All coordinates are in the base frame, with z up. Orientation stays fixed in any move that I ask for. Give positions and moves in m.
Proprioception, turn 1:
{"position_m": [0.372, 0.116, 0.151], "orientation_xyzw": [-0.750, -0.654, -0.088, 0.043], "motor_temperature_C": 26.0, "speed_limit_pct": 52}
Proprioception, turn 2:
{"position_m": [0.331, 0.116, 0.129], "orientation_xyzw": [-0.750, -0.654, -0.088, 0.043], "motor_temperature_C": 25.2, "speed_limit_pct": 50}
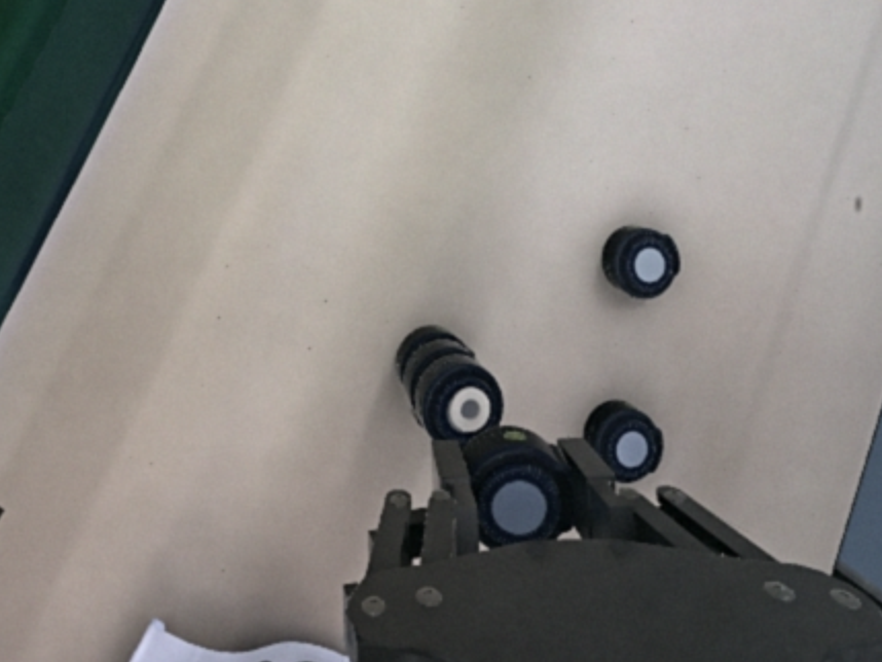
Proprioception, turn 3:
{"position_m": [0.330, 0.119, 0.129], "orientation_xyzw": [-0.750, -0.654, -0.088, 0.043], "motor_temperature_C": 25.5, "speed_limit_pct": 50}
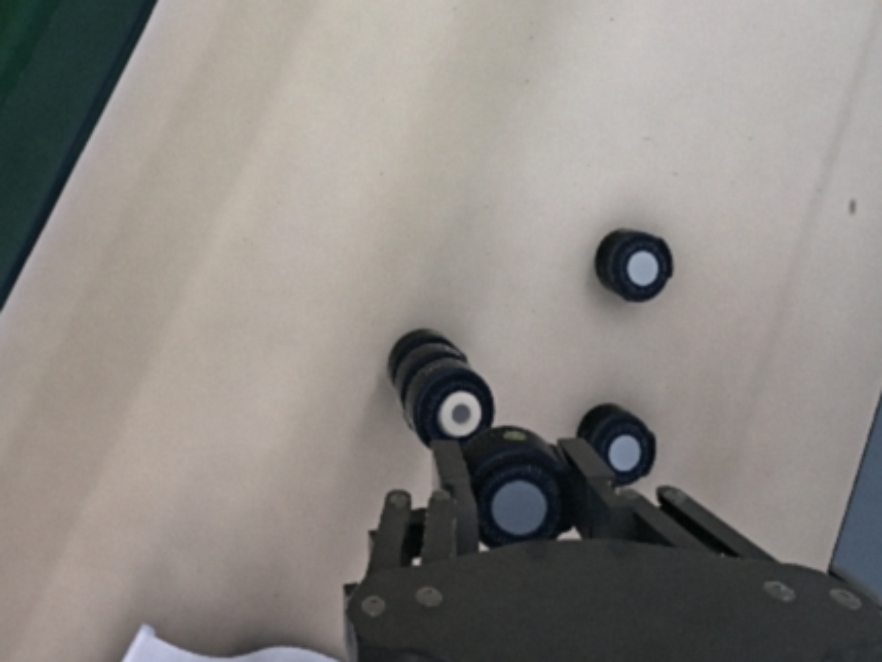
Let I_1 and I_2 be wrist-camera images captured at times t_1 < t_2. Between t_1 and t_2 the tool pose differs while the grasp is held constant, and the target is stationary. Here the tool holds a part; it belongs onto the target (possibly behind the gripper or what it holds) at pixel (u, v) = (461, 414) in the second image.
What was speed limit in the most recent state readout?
50%

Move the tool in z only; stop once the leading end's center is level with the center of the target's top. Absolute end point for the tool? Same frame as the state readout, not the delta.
[0.330, 0.119, 0.092]

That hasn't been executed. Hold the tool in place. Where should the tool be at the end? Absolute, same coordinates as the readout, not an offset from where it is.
[0.330, 0.119, 0.129]
